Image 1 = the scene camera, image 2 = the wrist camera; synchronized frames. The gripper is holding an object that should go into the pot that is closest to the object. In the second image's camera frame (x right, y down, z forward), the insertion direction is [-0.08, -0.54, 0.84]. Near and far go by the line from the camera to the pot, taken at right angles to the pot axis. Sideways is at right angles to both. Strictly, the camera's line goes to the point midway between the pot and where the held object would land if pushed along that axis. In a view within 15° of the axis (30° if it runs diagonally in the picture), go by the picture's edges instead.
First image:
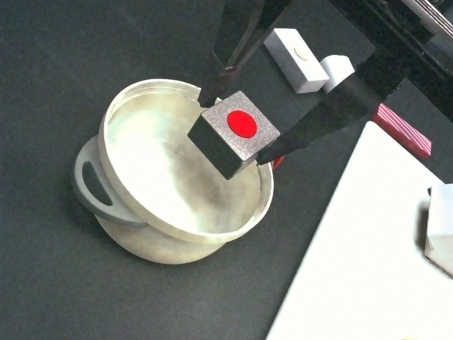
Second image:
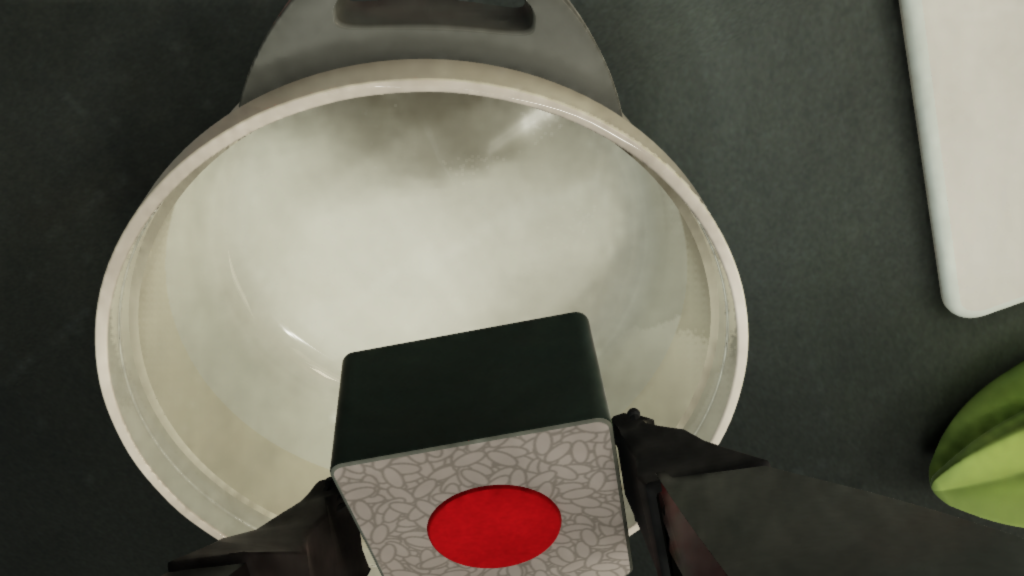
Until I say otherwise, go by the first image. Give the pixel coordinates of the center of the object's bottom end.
(225, 145)

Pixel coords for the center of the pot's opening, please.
(195, 151)

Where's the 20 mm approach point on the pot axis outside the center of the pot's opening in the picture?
(210, 132)

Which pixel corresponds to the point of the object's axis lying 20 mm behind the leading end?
(240, 126)

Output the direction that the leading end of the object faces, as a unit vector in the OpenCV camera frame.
[-0.42, 0.50, 0.76]

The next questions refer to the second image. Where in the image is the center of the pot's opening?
(433, 390)

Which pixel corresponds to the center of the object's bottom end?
(486, 410)

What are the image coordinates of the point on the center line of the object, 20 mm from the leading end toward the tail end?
(494, 515)

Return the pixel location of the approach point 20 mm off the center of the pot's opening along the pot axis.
(432, 470)

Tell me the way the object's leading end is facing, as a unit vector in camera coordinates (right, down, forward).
[-0.08, -0.63, 0.77]

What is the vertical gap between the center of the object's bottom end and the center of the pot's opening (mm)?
16 mm

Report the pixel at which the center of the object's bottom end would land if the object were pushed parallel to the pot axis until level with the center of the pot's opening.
(481, 349)

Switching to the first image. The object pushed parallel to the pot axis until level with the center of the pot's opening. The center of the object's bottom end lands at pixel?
(213, 159)

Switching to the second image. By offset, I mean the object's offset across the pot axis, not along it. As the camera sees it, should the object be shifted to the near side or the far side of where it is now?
the far side

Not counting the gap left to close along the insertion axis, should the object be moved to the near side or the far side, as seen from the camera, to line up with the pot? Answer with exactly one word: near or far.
far

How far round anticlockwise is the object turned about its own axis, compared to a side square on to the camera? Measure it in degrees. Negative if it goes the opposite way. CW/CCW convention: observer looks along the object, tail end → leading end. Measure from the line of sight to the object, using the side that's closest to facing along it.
8

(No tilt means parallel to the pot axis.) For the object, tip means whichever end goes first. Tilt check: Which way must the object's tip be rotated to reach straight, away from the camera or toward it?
The tip must be rotated 7° away from the camera.
